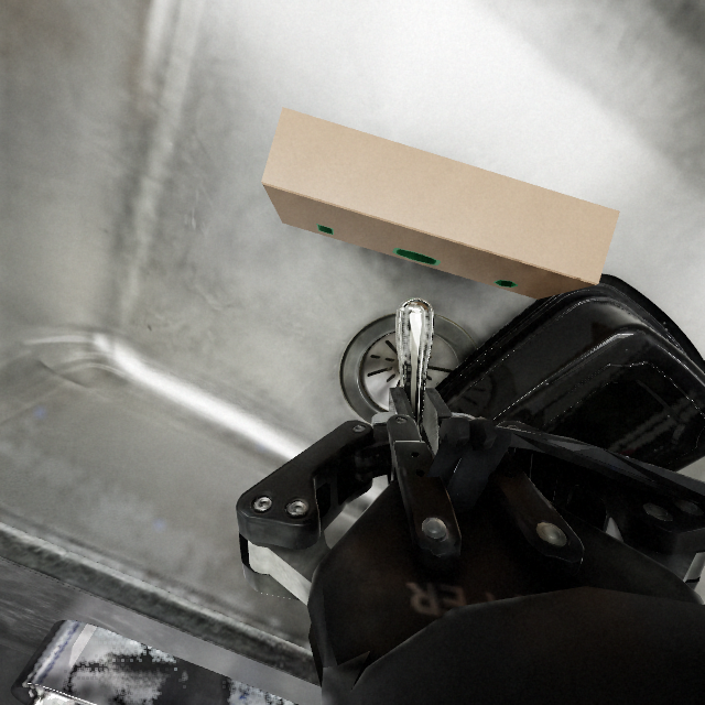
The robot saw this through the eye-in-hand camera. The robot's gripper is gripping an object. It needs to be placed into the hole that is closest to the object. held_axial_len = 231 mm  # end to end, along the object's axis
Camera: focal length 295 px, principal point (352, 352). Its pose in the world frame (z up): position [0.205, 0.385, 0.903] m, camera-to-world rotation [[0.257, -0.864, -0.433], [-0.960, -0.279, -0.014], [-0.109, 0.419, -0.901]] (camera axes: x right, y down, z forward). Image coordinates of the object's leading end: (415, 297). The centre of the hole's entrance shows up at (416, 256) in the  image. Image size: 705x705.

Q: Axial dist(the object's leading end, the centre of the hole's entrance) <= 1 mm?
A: no
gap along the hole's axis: 20 mm
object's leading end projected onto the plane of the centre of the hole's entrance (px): (425, 261)
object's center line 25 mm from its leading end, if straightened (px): (402, 341)
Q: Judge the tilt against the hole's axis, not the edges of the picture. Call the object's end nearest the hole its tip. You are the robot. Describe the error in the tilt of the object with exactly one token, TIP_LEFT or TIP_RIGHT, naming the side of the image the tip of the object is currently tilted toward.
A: TIP_LEFT
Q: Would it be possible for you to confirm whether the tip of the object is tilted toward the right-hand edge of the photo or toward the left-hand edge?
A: It is tilted toward the left-hand edge.
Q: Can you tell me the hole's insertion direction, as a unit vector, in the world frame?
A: [0.91, 0.00, -0.42]
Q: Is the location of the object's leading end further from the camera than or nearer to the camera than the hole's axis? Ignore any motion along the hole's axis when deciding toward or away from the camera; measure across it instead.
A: further
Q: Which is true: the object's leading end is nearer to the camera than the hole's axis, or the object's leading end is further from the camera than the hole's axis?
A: further
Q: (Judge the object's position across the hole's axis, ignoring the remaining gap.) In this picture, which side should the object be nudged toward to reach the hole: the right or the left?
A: It should be nudged toward the left.
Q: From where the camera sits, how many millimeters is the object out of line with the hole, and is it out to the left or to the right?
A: 6 mm, to the right
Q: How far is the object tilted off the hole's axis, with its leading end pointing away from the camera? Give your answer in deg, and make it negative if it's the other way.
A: -8.3
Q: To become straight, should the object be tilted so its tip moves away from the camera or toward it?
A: It should be tilted so its tip moves away from the camera.
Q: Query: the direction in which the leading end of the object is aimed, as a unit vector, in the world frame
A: [0.91, 0.27, -0.31]
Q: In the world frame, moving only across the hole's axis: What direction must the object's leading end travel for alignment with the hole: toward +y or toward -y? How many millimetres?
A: 6 mm +y
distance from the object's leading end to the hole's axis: 7 mm
